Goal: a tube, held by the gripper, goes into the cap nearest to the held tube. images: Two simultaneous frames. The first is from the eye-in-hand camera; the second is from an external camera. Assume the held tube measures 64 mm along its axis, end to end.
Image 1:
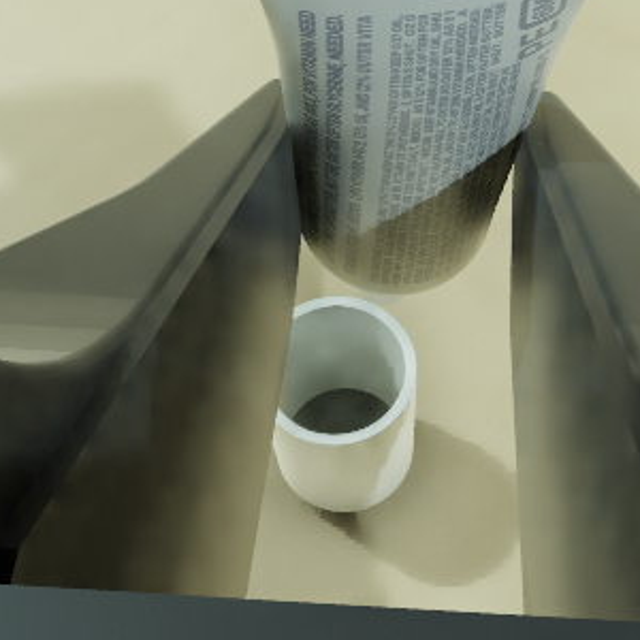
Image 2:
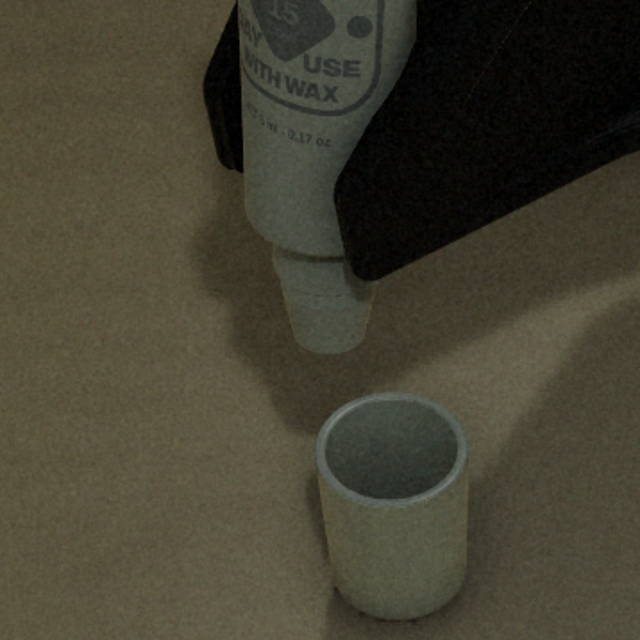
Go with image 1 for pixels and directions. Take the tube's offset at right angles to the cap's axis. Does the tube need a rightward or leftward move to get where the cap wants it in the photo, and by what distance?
Leftward, 5 mm

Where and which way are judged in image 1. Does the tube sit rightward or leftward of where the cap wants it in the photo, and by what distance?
Rightward, 5 mm

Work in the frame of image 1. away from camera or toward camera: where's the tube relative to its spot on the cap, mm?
away from camera, 2 mm

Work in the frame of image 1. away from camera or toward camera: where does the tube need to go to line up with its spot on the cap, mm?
toward camera, 2 mm

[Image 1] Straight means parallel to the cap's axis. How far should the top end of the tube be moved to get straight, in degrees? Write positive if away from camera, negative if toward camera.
+8°

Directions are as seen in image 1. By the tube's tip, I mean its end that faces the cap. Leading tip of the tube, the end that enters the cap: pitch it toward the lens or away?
Toward the lens

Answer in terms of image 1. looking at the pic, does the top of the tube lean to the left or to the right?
right

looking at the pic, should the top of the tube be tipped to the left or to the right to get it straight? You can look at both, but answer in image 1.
left

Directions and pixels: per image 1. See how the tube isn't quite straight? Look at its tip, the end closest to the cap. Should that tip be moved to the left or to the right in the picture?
Right
